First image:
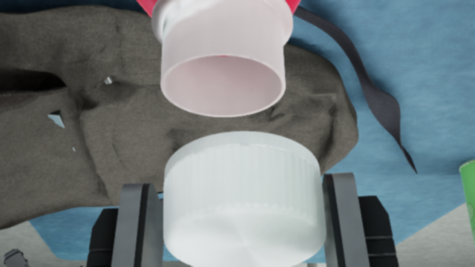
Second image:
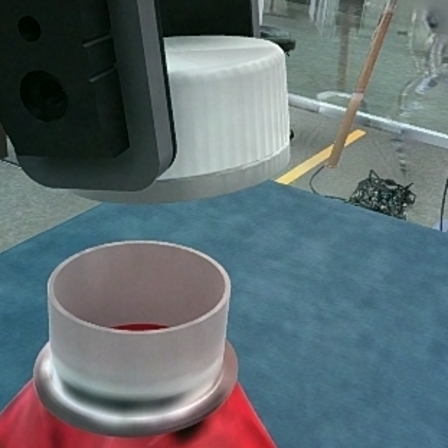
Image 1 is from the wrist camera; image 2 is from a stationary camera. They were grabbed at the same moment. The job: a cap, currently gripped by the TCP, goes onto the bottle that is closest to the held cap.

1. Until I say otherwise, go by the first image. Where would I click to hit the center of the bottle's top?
(223, 89)
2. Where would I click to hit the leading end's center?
(242, 175)
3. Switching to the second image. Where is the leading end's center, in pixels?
(177, 164)
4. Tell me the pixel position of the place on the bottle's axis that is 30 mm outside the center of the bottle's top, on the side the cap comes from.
(143, 133)
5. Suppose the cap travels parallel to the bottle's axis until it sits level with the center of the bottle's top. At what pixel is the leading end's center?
(173, 275)
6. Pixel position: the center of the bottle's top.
(141, 281)
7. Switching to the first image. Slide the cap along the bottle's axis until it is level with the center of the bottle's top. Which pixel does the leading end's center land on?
(240, 96)
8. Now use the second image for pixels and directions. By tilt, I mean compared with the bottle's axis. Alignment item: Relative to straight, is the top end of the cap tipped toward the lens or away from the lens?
The top end is tipped 5° away from the lens.
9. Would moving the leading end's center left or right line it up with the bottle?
left
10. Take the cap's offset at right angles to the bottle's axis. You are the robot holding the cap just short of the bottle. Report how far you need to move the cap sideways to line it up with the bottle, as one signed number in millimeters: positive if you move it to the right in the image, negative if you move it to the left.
-6 mm
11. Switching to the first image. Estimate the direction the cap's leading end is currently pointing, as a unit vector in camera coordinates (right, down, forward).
[-0.02, -0.82, 0.58]
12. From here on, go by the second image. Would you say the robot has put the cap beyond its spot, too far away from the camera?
Yes
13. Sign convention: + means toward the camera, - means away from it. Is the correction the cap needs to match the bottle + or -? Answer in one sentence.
The correction is +.
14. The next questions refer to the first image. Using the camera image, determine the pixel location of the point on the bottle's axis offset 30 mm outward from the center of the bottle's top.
(223, 193)
